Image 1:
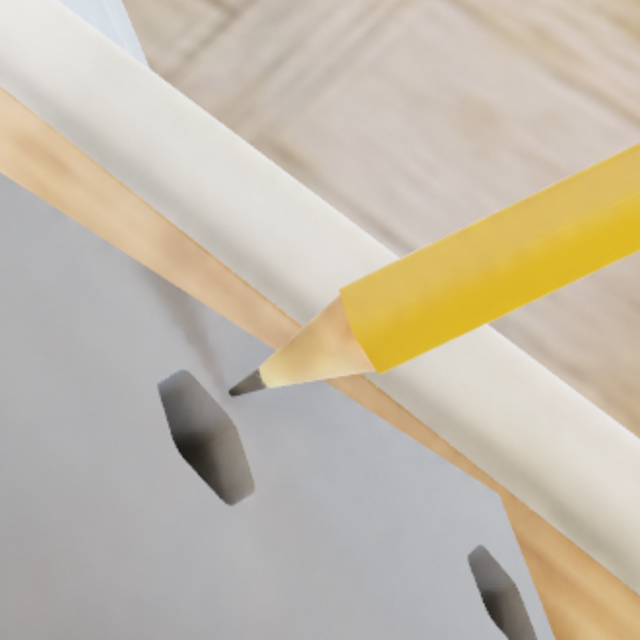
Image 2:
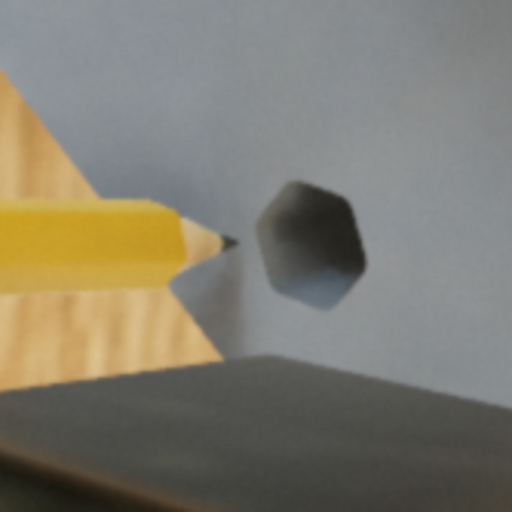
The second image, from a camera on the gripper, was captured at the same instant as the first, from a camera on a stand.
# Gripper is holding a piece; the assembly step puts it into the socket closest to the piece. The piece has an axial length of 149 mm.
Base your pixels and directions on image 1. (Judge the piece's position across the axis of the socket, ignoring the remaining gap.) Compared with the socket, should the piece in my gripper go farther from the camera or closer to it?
It should go closer to the camera.

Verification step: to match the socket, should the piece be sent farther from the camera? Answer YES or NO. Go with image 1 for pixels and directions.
NO

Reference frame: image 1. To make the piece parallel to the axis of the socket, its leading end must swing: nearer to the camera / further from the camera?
further

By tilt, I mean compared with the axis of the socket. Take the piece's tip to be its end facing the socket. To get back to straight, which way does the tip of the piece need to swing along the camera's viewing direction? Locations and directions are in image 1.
Away from the camera

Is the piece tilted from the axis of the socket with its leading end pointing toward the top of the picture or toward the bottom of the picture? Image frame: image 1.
up

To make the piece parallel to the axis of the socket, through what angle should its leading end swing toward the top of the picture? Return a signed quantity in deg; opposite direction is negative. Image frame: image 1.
-5

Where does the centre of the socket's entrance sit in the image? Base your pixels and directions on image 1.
[206, 436]

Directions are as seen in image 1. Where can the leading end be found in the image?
[229, 393]

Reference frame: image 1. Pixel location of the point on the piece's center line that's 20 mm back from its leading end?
[458, 283]

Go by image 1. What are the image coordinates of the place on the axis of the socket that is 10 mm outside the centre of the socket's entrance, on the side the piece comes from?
[317, 370]

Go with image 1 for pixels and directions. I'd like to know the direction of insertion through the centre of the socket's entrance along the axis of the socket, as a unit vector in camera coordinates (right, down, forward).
[-0.84, 0.51, 0.21]

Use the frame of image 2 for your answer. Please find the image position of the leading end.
[236, 242]

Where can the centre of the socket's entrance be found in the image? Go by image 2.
[309, 245]

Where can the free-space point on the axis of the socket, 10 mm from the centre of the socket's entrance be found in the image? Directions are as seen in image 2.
[245, 258]

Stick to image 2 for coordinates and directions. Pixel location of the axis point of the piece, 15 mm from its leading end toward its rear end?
[128, 244]

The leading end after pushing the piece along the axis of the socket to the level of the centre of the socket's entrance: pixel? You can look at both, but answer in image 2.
[238, 242]

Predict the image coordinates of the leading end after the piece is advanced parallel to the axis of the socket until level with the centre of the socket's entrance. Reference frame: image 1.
[226, 395]

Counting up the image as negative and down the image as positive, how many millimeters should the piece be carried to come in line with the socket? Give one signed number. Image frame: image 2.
+1.5 mm

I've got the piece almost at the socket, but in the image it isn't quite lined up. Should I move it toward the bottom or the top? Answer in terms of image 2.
bottom
